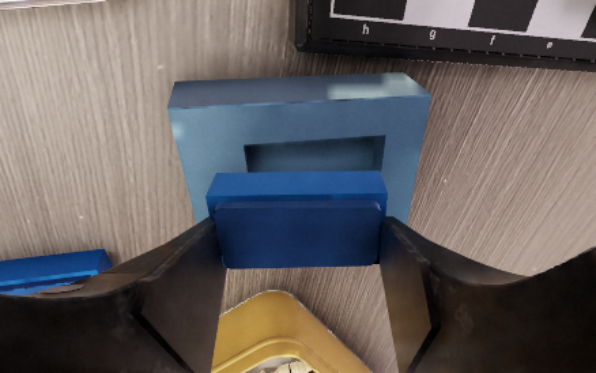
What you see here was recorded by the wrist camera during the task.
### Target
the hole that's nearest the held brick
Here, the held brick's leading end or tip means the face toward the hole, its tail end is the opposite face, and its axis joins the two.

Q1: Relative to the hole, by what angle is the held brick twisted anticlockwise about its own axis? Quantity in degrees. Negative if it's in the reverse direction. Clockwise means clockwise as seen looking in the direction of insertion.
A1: 0
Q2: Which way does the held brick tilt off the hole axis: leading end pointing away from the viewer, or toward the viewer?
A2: away
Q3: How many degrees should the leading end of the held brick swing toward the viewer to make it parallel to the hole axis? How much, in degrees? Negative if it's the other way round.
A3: 7
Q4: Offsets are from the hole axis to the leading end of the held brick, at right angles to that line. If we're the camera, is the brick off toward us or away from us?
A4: toward us
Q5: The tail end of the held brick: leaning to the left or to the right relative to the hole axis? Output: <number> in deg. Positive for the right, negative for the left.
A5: -9
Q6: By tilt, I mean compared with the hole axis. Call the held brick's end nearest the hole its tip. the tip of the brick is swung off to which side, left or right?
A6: right
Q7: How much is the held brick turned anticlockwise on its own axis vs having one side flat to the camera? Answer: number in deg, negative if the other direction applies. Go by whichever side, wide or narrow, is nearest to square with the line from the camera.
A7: 5
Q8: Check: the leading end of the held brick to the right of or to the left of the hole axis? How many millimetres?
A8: left, 12.1 mm
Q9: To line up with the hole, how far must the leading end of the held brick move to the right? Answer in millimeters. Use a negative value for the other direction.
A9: 12.1
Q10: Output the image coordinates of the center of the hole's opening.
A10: [317, 173]
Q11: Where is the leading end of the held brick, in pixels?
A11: [300, 207]
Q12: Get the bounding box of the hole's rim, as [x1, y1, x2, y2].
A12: [243, 135, 385, 209]
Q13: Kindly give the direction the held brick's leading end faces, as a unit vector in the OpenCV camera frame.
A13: [-0.04, -0.59, 0.80]
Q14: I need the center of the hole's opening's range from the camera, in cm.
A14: 18.4 cm
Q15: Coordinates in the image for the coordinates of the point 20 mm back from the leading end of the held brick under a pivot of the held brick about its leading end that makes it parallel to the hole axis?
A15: [308, 236]
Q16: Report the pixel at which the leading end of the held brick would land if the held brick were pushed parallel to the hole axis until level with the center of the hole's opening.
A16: [290, 174]
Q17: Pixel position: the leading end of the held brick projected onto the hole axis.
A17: [330, 205]
